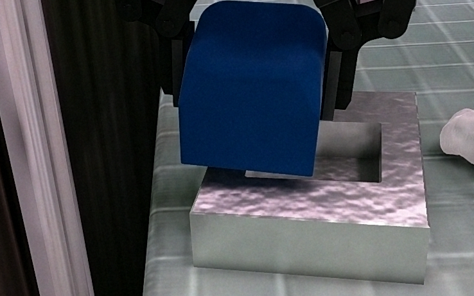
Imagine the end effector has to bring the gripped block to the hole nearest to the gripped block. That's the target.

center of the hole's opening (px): (316, 148)
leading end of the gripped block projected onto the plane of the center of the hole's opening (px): (254, 159)
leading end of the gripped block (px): (253, 129)
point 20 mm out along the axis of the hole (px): (316, 113)
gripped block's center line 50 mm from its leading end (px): (257, 44)
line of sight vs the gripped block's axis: 52°

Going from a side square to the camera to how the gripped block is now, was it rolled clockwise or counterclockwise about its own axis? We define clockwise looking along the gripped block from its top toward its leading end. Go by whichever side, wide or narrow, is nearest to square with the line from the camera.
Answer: clockwise
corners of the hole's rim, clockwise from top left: (261, 120), (381, 122), (381, 182), (244, 176)
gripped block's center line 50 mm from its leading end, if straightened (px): (250, 34)

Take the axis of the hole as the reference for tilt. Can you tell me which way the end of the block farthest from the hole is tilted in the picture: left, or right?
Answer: Right

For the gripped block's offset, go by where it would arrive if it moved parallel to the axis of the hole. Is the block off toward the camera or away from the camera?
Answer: toward the camera
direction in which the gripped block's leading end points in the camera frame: [0.06, 0.72, 0.69]

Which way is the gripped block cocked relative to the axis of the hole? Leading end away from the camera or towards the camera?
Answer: away

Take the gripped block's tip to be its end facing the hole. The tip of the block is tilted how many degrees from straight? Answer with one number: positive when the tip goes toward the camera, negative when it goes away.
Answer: -12°
